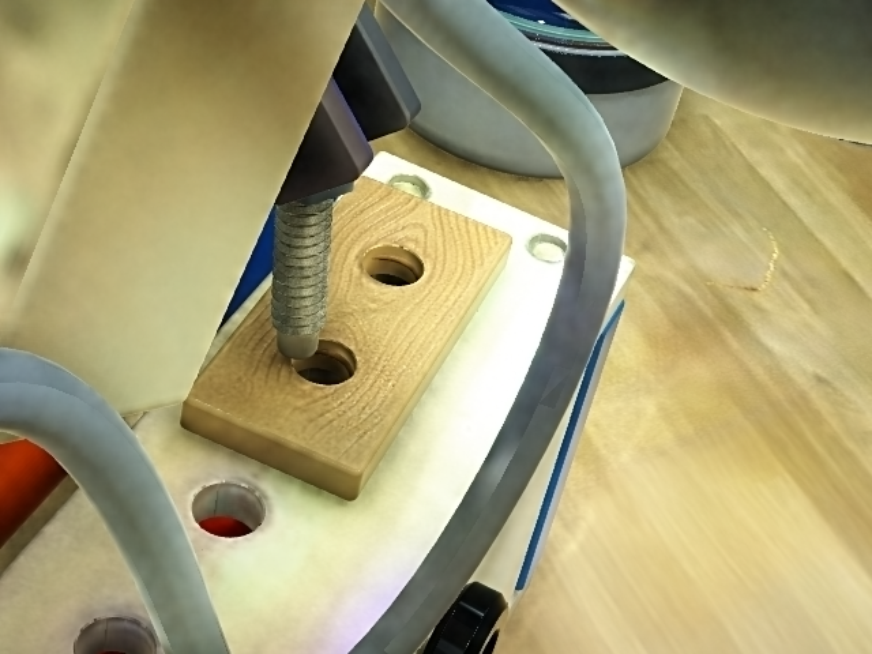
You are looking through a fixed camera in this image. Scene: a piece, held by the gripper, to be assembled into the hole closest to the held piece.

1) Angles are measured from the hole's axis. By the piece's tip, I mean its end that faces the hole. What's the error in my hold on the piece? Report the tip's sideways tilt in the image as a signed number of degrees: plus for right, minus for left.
6°
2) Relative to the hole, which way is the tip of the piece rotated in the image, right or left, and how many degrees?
Right, 6 degrees
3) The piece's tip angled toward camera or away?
toward
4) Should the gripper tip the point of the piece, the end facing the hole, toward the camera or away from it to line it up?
Away from it
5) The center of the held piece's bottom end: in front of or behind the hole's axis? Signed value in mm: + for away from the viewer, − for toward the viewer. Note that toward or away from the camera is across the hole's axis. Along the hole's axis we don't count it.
-0.8
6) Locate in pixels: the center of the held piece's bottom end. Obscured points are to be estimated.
(297, 348)
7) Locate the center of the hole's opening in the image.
(324, 361)
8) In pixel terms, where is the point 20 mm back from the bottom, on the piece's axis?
(300, 269)
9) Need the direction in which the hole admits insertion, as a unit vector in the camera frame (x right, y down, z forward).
[-0.18, 0.73, 0.66]
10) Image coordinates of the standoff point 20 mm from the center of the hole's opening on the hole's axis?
(337, 289)
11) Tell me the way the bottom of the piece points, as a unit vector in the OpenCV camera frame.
[-0.08, 0.79, 0.60]
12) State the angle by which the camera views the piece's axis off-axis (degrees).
52
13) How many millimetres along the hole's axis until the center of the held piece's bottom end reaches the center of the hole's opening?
2.9 mm
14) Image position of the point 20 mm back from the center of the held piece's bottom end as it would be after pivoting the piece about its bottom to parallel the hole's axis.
(309, 276)
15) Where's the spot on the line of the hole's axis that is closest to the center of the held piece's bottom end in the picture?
(325, 350)
